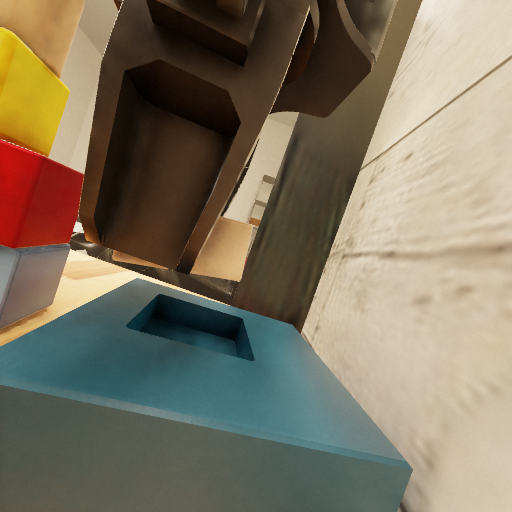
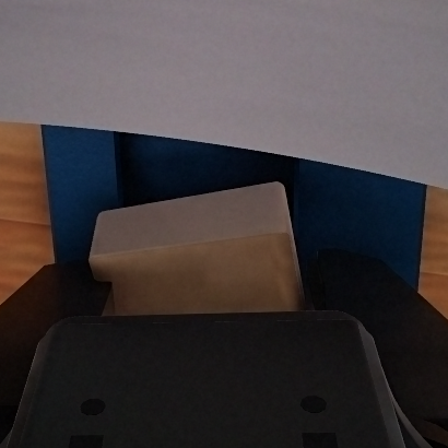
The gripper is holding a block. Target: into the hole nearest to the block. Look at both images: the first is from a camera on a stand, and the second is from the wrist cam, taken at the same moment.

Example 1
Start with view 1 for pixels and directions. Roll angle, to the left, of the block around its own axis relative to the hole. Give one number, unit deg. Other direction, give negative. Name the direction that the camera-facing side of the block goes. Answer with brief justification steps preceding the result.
Across its leading end, its midline runs from (124, 253) to (228, 272)
Matched to the hole, that would run from (126, 253) to (230, 273)
So it's rolled about 10° to the right
Answer: -10
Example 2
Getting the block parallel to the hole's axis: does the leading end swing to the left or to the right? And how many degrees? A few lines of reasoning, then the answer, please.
Leading end at (180, 263)
10 mm back along its center line: (187, 230)
If it were straight, that would be at (191, 231)
The difference has a component of 4.3 px to the left
At about 3.59 px/mm, that's 4.3 / 3.59 = 1.2 mm
Its back end leans asin(1.2 / 10) = 7° that way, so its leading end points to the right
Answer: Left, 7 degrees
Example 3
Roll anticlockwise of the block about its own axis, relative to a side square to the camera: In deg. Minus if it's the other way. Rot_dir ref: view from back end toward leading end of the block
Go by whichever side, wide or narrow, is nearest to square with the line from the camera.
3
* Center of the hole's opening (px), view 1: (198, 321)
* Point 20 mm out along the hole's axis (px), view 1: (220, 258)
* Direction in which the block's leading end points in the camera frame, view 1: [-0.22, 0.98, 0.03]
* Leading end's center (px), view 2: (206, 271)
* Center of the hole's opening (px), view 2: (207, 177)
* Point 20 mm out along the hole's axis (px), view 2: (208, 227)
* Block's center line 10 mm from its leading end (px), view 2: (206, 308)
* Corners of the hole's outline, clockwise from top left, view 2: (110, 92), (301, 87), (297, 256), (122, 260)
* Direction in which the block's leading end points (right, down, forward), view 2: [0.04, -0.52, 0.85]
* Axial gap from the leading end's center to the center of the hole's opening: 14.7 mm
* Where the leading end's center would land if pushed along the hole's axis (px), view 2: (206, 232)
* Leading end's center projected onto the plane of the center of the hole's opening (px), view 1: (164, 311)
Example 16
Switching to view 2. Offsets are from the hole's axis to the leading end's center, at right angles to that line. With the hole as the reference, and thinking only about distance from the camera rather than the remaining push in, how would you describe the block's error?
Further from the camera than the target
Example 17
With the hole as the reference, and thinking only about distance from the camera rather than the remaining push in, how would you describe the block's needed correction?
Closer to the camera
